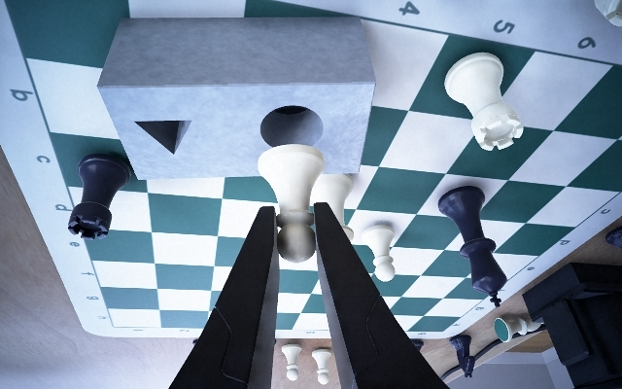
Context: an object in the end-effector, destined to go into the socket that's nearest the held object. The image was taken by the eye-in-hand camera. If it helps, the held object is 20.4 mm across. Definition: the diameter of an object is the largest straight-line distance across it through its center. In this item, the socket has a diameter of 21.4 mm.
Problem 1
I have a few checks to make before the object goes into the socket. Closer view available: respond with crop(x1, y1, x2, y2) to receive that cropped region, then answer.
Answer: crop(110, 0, 410, 300)
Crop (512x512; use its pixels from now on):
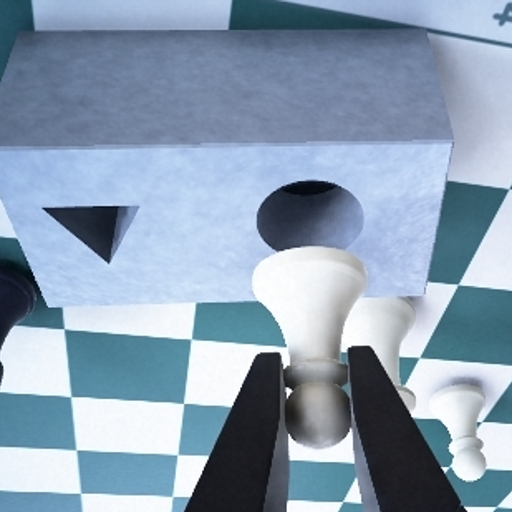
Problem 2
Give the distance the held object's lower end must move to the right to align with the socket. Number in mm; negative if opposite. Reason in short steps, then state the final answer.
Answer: Leading end at [309, 272], socket at [310, 221]
Gap along the axis ≈ 17.1 mm
Pushed straight in, it lands at [305, 206]
Its miss has a component of 3.6 px to the left
Scale that way ≈ 5.1 px/mm
Offset = 3.6 / 5.1 = 0.7 mm
Final answer: 0.7
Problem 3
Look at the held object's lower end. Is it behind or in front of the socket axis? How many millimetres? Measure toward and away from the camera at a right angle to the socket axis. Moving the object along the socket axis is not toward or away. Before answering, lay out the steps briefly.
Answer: Leading end at [309, 272], socket at [310, 221]
Gap along the axis ≈ 17.1 mm
Pushed straight in, it lands at [305, 206]
Its miss has a component of 15.8 px toward the viewer
Scale that way ≈ 3.75 px/mm
Offset = 15.8 / 3.75 = 4.2 mm
Final answer: in front, 4.2 mm
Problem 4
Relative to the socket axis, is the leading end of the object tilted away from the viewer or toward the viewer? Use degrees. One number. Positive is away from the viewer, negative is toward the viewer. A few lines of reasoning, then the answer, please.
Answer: If it were straight, the object would be seen about 48° from end-on
It's seen about 62° from end-on
Its back end leans 62 - 48 = 14° away from the viewer, so its leading end points toward the viewer
Final answer: -14
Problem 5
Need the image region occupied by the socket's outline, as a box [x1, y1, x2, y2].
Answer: [256, 180, 364, 258]
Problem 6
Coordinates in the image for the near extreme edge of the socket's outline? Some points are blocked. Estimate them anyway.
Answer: [308, 180]
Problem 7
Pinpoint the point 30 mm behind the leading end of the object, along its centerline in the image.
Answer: [319, 433]
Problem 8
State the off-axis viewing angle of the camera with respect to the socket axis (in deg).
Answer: 44°
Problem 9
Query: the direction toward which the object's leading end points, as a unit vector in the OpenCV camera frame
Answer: [-0.07, -0.91, 0.40]
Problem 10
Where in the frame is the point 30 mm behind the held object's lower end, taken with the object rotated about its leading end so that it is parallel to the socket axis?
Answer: [318, 415]
